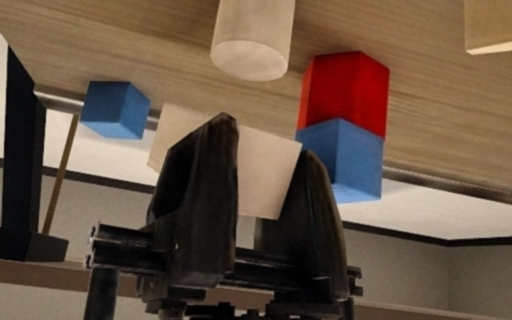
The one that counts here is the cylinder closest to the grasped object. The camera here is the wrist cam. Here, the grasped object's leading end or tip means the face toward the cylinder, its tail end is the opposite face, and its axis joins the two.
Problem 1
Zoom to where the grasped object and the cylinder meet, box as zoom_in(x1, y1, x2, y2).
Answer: zoom_in(130, 10, 350, 230)
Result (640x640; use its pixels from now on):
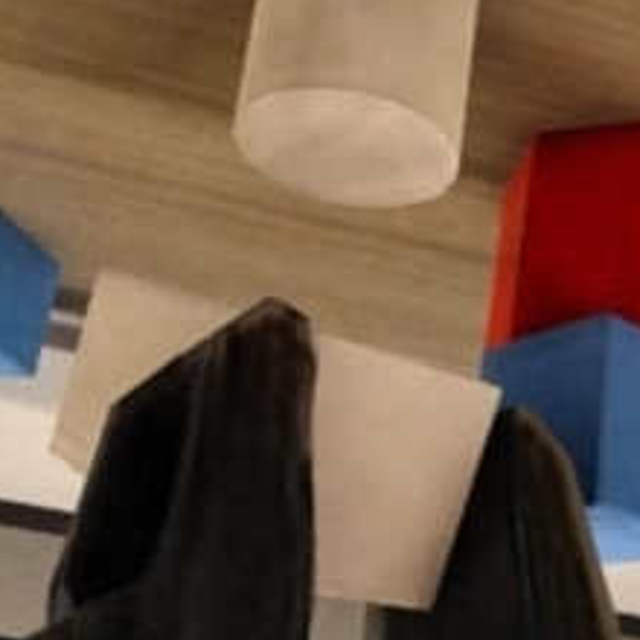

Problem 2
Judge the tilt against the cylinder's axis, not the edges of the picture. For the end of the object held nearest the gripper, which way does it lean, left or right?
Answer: left

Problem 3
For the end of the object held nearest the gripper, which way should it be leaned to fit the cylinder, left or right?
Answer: right

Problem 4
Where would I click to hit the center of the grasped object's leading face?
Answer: (281, 321)

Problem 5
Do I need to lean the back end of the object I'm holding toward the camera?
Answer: Yes.

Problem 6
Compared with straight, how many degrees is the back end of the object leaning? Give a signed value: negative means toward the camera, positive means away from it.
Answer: +20°

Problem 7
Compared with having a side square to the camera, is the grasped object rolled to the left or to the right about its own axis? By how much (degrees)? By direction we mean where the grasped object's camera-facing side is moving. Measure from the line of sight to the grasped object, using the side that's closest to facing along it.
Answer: Right, 31 deg

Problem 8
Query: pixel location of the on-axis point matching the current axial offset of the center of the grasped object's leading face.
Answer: (325, 292)

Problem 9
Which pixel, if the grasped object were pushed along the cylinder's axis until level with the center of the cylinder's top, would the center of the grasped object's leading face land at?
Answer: (302, 193)

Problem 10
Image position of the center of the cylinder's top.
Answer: (345, 156)

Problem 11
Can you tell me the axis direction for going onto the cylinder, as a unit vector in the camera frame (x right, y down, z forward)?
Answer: [0.13, -0.95, 0.27]

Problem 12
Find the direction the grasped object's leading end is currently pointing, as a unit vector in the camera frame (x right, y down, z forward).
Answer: [0.30, -0.95, -0.06]

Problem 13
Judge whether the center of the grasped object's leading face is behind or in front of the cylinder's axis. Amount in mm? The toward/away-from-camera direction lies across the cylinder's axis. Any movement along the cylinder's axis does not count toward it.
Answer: Behind, 12.6 mm
